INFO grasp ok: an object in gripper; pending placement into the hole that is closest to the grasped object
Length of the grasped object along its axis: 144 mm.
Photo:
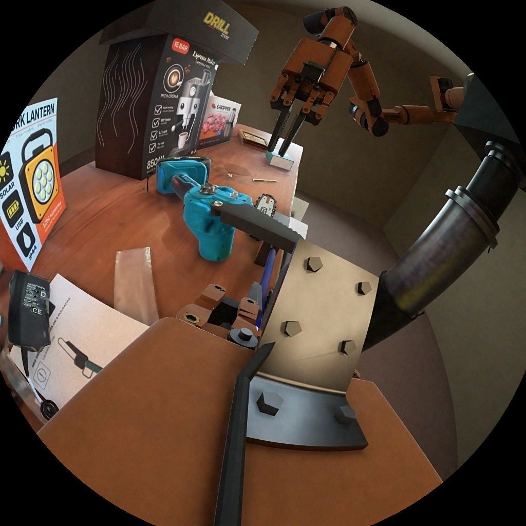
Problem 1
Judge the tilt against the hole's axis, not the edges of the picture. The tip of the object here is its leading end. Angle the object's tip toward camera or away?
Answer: toward

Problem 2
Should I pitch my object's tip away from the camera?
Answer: No.

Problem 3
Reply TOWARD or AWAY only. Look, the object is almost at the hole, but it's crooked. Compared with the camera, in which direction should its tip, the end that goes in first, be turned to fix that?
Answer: TOWARD
